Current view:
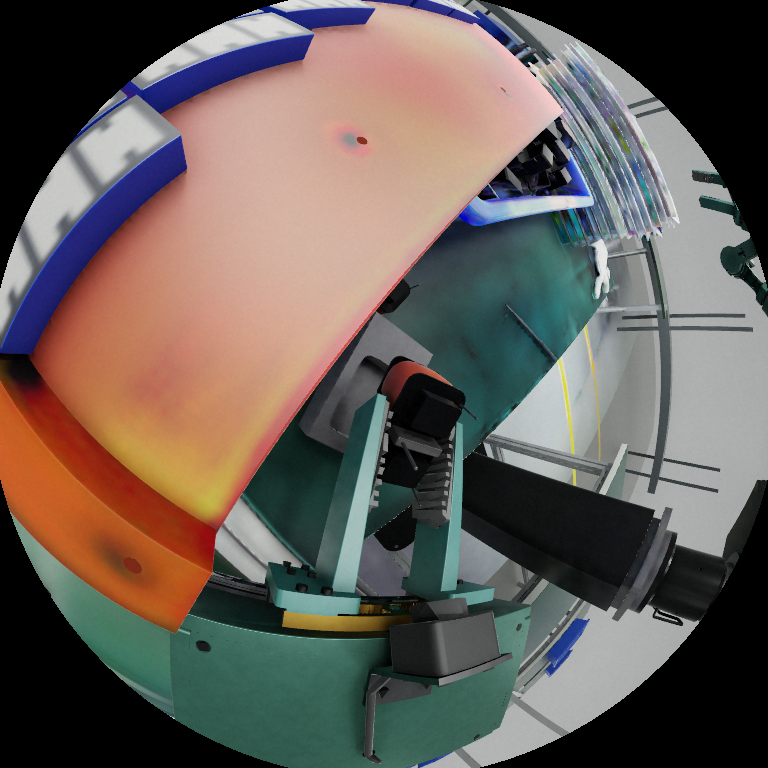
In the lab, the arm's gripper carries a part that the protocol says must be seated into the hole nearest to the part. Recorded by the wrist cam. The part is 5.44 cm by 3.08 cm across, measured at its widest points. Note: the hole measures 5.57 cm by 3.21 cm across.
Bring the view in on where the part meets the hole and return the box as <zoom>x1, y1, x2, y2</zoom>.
<zoom>300, 260, 590, 550</zoom>
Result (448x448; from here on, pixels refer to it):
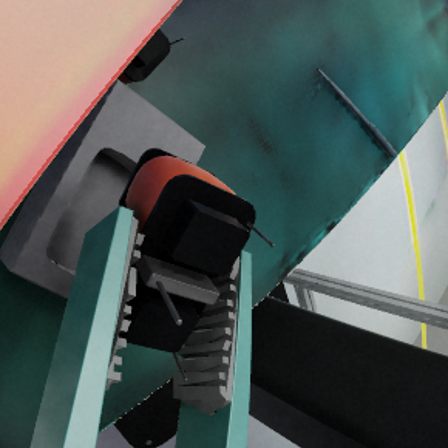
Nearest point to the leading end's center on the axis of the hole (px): [150, 229]
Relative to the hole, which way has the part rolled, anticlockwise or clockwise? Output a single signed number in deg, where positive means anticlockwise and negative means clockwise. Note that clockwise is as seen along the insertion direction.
10
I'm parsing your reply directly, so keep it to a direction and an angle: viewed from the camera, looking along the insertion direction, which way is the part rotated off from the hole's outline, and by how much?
counterclockwise 10°
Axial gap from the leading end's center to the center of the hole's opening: 41 mm
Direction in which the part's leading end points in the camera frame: [-0.21, -0.34, 0.92]
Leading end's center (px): [150, 229]
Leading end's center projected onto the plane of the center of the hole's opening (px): [101, 215]
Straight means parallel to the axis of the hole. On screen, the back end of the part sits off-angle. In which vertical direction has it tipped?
Down
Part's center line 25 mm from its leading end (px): [172, 265]
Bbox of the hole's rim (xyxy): [46, 147, 152, 282]
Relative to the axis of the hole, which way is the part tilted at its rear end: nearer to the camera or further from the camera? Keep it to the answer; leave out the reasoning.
Nearer
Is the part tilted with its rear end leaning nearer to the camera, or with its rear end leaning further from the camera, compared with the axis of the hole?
Nearer
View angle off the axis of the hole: 24 deg
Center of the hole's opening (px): [101, 215]
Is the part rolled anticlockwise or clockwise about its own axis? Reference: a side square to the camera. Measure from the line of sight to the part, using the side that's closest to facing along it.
Anticlockwise
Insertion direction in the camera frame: [-0.46, -0.06, 0.89]
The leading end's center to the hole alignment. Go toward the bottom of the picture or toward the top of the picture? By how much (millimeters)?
0 mm
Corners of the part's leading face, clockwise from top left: [147, 142], [220, 176], [151, 301], [79, 280]
